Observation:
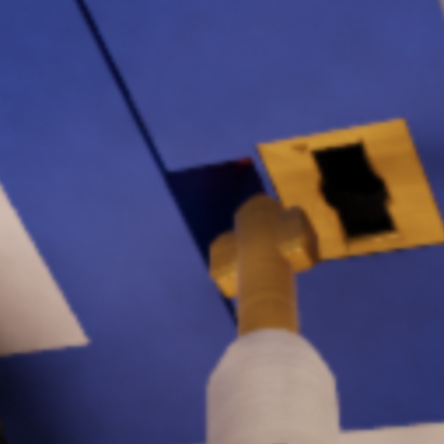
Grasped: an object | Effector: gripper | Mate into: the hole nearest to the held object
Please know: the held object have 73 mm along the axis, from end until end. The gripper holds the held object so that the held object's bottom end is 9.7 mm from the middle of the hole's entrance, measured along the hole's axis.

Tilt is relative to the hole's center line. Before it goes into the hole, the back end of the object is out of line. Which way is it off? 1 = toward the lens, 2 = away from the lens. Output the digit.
1
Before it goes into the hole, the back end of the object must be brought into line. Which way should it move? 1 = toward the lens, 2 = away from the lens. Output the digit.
2
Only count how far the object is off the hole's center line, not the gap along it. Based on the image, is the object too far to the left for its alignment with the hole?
Yes
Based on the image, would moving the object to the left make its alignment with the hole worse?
Yes
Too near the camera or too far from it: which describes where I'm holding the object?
Too near the camera.
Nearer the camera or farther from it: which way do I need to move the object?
Farther from it.
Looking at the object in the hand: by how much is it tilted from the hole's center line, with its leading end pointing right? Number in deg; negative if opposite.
-13
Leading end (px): [261, 203]
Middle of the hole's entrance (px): [353, 194]
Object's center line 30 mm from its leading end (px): [271, 399]
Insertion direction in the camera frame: [0.22, -0.61, 0.76]
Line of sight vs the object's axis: 37 deg
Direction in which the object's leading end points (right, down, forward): [-0.03, -0.60, 0.80]
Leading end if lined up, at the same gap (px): [338, 248]
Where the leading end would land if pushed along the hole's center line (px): [280, 150]
